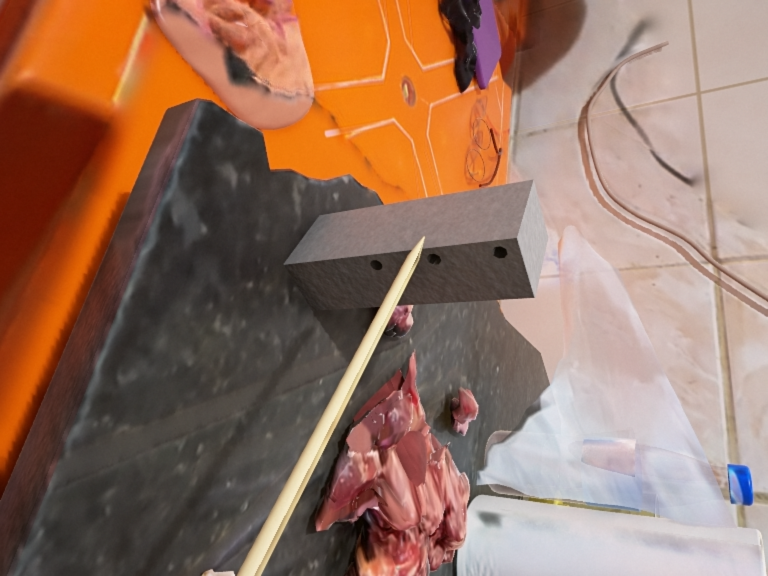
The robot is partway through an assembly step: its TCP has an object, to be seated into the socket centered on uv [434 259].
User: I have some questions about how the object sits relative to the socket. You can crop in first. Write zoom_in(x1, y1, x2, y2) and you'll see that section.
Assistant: zoom_in(360, 190, 470, 300)
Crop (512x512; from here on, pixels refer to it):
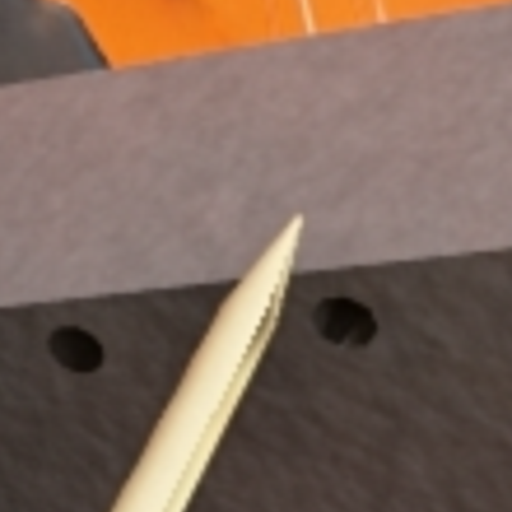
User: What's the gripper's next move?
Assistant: Swing the object's back end 4° farther from the camera, pivoting on its leading end. Shift the object 7.7 mm right and 9.8 mm farther from the camera. Then guide it straight in.
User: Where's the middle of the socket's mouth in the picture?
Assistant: [345, 322]
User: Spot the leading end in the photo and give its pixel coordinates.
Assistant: [298, 219]
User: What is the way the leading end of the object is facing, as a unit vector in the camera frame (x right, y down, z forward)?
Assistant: [0.33, -0.60, 0.73]
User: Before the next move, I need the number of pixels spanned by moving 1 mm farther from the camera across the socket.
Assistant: 8.1
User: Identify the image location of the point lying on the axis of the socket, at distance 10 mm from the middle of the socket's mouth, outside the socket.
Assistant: [314, 392]
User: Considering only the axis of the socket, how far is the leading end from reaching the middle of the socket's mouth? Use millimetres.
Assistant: 1.0 mm
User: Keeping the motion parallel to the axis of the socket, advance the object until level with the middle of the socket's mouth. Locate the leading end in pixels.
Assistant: [301, 212]
